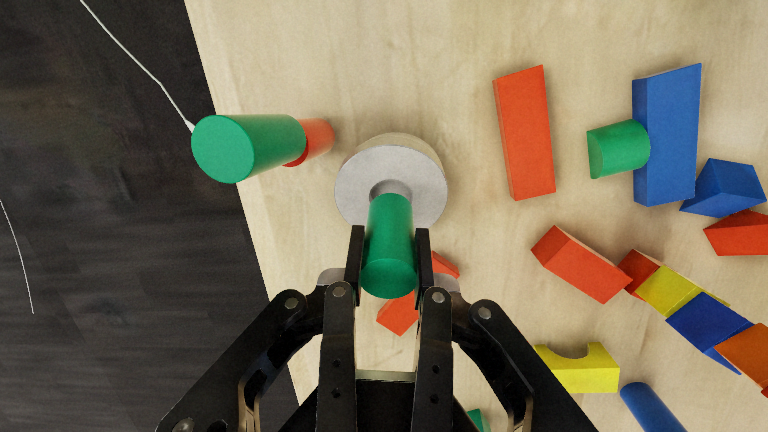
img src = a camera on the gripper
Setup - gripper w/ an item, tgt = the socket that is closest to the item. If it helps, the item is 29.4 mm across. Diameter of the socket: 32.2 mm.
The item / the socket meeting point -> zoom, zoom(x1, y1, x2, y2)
zoom(250, 130, 450, 330)
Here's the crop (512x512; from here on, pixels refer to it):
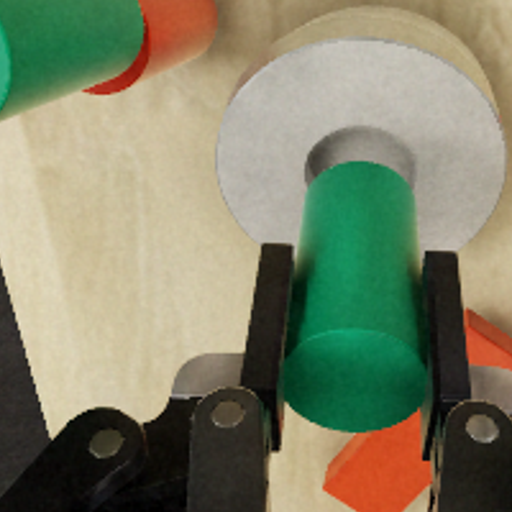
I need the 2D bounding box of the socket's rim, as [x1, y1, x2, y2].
[304, 126, 417, 219]
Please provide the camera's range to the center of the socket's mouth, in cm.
20.8 cm
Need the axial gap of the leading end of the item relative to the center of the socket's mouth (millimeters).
21 mm
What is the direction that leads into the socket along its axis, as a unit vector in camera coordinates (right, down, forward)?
[0.03, -0.61, 0.79]
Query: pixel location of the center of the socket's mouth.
(360,174)
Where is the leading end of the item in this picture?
(359,208)
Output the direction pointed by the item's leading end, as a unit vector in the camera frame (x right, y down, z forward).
[0.04, -0.58, 0.81]
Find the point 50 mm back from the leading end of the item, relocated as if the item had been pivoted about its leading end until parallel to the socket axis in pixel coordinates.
(357,355)
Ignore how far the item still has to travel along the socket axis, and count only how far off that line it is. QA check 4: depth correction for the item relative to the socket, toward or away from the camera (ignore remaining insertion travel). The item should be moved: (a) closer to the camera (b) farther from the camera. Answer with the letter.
b
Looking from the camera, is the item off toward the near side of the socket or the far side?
Near side
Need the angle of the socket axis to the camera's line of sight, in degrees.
34°
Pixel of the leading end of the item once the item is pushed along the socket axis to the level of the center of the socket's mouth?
(360,163)
